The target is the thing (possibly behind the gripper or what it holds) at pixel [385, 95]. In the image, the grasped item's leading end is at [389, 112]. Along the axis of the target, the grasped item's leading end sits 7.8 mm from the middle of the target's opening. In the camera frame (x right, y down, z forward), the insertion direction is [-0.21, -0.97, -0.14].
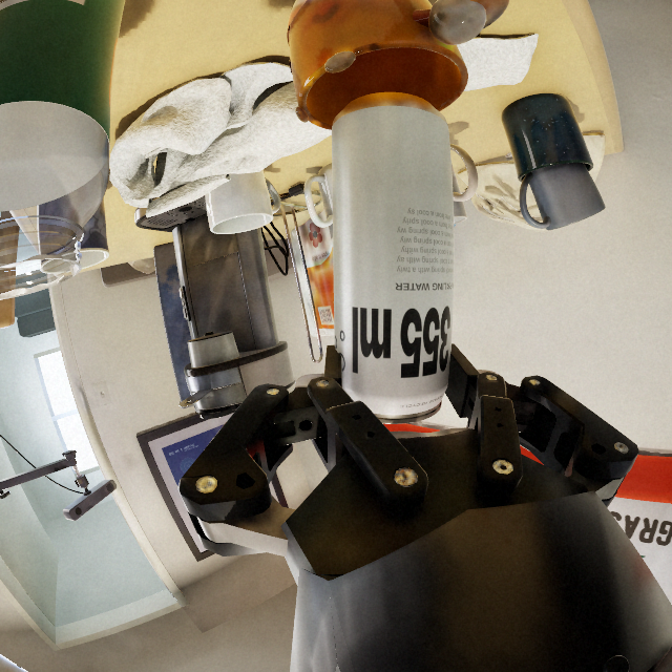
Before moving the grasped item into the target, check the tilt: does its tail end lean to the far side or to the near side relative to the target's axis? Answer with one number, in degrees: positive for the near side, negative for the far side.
0
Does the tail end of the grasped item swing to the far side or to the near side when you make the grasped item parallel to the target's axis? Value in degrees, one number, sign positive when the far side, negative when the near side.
0
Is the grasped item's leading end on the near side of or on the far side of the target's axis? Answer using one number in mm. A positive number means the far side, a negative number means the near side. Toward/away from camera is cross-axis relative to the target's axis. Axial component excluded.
5
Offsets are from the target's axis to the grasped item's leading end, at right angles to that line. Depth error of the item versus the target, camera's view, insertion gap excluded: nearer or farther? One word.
farther
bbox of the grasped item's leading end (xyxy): [342, 90, 435, 129]
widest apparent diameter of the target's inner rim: 158 px
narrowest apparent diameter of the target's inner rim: 77 px
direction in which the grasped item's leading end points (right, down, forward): [-0.01, -0.98, -0.20]
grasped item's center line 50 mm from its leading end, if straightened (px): [413, 202]
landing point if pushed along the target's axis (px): [385, 100]
